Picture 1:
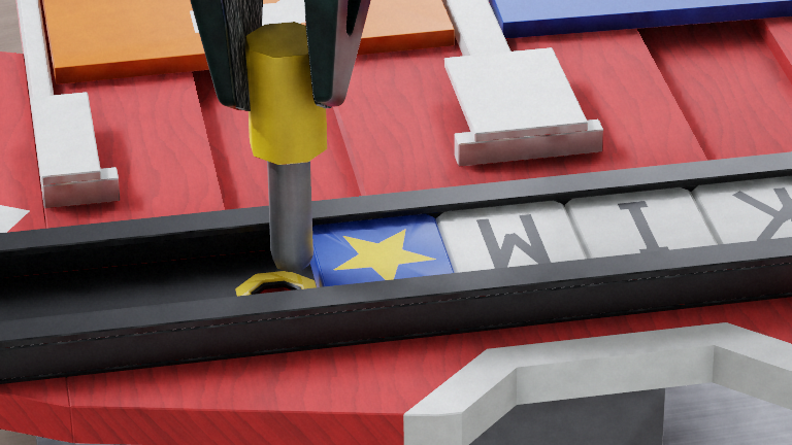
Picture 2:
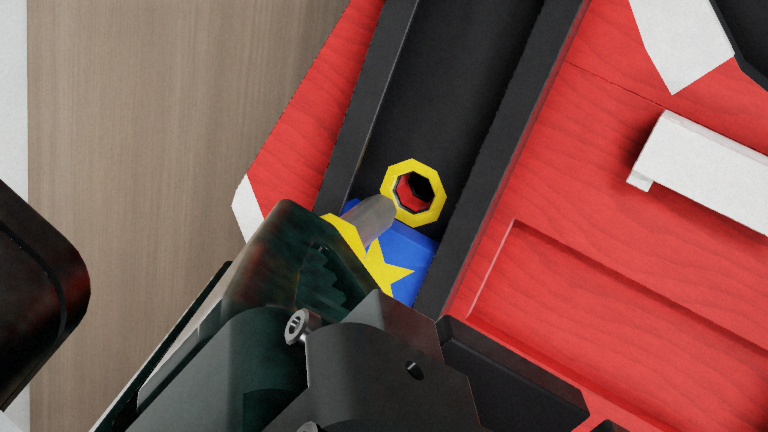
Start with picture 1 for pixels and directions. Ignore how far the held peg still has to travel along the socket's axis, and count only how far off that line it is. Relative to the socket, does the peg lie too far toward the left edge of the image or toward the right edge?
It lies too far toward the right edge.
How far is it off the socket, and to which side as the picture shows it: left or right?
3.6 mm to the right
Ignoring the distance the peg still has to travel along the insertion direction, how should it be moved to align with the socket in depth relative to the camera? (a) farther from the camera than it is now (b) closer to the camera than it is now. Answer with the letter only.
a
